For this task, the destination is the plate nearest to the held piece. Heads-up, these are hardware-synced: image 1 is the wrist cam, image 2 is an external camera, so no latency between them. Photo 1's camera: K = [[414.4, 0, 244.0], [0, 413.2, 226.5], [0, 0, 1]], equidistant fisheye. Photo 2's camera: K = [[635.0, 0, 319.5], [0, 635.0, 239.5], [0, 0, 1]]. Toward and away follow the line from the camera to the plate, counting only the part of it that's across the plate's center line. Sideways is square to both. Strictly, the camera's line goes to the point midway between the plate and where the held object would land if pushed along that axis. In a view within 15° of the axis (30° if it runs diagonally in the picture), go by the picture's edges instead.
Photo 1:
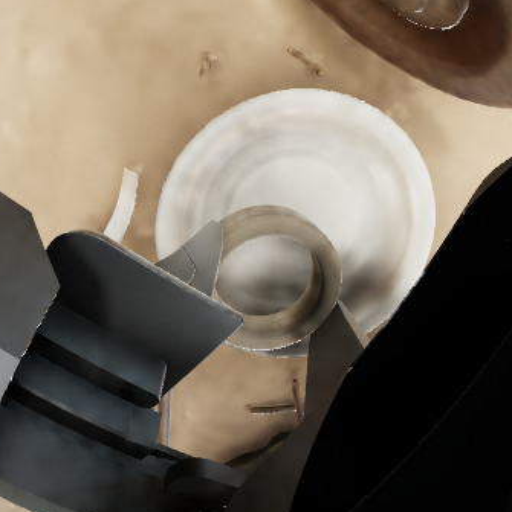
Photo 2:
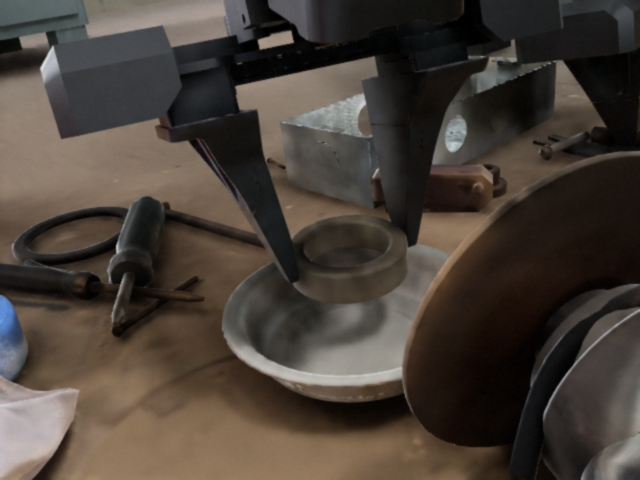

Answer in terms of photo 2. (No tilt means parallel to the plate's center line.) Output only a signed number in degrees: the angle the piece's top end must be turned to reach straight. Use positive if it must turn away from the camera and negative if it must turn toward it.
4
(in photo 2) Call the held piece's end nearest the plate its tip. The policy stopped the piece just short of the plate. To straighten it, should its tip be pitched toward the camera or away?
Its tip should be pitched toward the camera.
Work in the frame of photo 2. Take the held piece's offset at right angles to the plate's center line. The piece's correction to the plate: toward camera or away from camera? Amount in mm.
Toward camera, 18 mm.
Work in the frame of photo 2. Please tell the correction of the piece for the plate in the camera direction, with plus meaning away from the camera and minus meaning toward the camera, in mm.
-18 mm
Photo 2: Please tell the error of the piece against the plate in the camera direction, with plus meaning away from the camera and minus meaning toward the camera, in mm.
+18 mm
